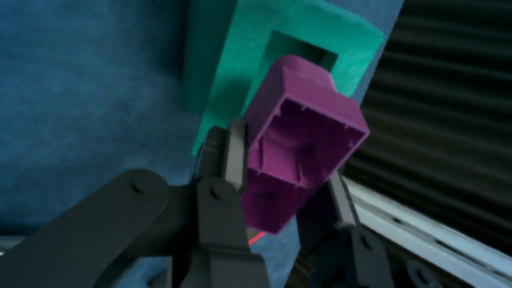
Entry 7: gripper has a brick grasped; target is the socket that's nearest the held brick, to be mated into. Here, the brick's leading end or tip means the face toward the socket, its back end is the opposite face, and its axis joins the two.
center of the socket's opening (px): x=279, y=102
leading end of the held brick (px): x=276, y=117
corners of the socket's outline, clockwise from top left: x=272, y=29, x=339, y=54, x=285, y=161, x=229, y=143
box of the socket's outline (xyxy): [229, 29, 339, 161]
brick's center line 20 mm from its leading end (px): x=277, y=146
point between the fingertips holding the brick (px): x=272, y=164
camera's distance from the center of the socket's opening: 16.2 cm
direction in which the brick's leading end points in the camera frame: [0.02, -0.63, 0.78]
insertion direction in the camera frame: [0.02, -0.52, 0.85]
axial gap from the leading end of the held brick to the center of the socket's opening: 19.7 mm
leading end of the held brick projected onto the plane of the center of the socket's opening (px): x=274, y=100
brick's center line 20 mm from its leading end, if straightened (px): x=277, y=141
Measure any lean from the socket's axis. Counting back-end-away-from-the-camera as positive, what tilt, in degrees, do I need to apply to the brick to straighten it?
-7 degrees
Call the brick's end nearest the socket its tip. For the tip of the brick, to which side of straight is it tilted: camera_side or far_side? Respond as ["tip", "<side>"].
["tip", "camera_side"]
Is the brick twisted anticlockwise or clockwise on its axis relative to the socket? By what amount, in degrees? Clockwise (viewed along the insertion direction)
6° clockwise
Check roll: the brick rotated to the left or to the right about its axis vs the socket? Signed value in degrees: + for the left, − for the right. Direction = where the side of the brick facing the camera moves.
-6
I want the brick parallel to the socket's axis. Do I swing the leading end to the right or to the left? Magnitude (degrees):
1° left
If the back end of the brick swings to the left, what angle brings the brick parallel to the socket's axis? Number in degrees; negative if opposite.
-1
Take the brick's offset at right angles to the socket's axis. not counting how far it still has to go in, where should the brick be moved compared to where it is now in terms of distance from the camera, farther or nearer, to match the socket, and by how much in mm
farther, 1.9 mm
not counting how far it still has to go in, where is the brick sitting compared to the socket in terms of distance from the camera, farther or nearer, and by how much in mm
nearer, 1.9 mm
